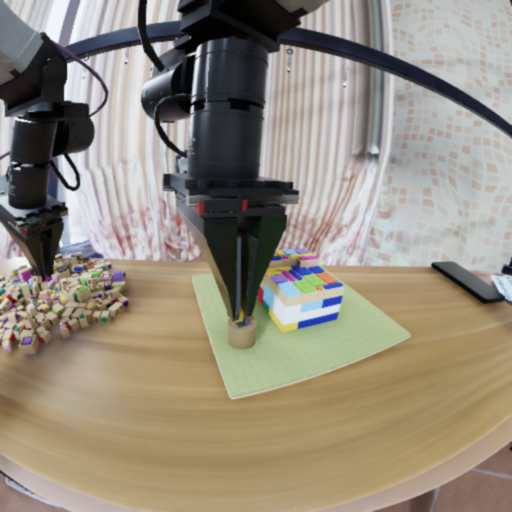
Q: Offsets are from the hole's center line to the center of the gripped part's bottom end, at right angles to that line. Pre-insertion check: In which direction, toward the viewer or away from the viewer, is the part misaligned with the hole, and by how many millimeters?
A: Toward the viewer, 4.5 mm

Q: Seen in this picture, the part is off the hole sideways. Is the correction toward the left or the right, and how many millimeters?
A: Toward the right, 4.5 mm

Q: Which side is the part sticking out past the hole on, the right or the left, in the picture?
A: left
